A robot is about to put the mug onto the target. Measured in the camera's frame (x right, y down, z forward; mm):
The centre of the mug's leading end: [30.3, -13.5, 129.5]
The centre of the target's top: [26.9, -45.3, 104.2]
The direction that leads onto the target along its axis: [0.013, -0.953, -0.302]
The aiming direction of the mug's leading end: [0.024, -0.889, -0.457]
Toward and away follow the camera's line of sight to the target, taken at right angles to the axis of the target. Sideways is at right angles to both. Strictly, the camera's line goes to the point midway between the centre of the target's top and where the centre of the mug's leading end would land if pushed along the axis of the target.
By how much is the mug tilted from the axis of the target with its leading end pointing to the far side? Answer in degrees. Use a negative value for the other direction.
-9
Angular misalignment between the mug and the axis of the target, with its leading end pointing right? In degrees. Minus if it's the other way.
3
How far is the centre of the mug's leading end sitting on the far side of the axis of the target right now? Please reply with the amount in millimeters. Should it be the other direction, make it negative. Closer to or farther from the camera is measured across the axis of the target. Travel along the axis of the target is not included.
15.0
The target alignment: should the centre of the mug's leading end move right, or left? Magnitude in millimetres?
0.5 mm left
